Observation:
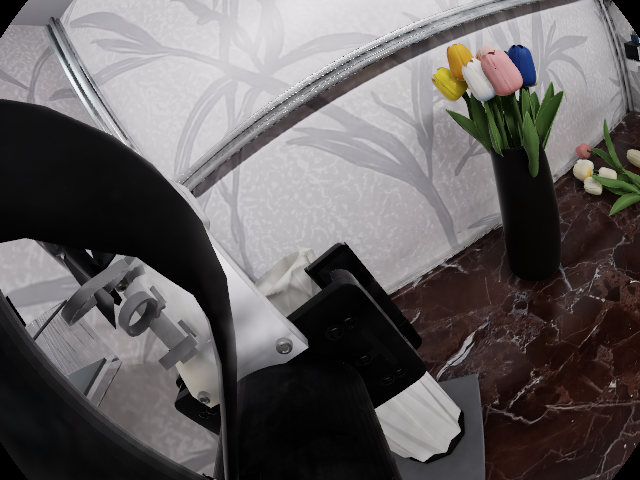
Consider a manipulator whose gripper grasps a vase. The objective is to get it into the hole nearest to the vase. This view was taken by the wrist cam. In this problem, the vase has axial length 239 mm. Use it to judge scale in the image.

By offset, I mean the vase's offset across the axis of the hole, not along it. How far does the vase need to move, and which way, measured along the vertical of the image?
4.9 mm toward the top
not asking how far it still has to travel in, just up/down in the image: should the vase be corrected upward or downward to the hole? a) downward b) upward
b
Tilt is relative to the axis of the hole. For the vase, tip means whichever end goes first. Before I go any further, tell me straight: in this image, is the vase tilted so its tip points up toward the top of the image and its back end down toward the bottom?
No
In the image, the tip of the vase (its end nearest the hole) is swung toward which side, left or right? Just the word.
right
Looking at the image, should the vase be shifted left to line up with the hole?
Yes
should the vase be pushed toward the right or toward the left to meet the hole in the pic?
toward the left
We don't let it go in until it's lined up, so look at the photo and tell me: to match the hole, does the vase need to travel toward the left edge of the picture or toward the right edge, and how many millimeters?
Toward the left edge, 2.8 mm
